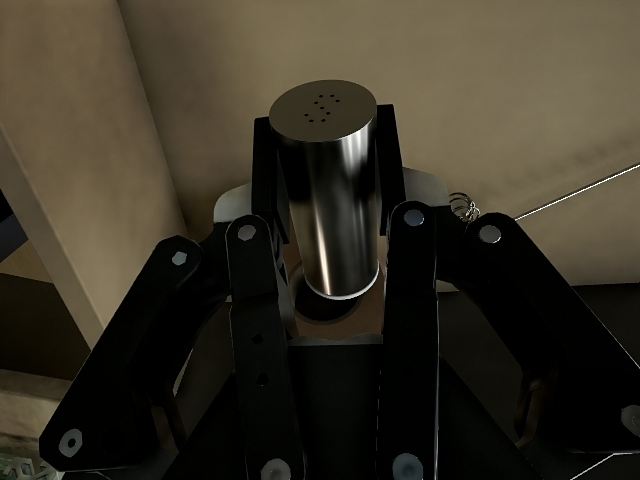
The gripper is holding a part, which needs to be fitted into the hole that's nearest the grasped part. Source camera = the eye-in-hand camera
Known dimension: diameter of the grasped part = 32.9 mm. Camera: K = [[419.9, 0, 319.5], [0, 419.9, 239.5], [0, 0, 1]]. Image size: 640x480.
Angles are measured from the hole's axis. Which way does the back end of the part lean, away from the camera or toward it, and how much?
Away from the camera, 6.3 degrees.
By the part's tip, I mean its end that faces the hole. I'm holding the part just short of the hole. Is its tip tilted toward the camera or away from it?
Toward the camera.
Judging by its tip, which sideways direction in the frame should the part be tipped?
Right
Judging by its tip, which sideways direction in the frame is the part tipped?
Left
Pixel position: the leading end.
(340,268)
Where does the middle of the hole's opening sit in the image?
(324,286)
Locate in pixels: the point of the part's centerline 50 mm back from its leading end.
(330,183)
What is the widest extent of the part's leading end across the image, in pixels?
75 px
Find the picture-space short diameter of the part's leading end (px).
60 px
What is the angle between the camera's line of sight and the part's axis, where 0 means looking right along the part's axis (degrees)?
36.0 deg
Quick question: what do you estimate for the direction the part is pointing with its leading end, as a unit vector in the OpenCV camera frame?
[0.11, 0.64, 0.76]
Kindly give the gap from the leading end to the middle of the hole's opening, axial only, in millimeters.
16.2 mm
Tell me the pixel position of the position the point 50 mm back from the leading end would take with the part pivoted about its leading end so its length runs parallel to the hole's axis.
(328,196)
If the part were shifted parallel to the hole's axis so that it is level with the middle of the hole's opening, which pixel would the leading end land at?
(343,284)
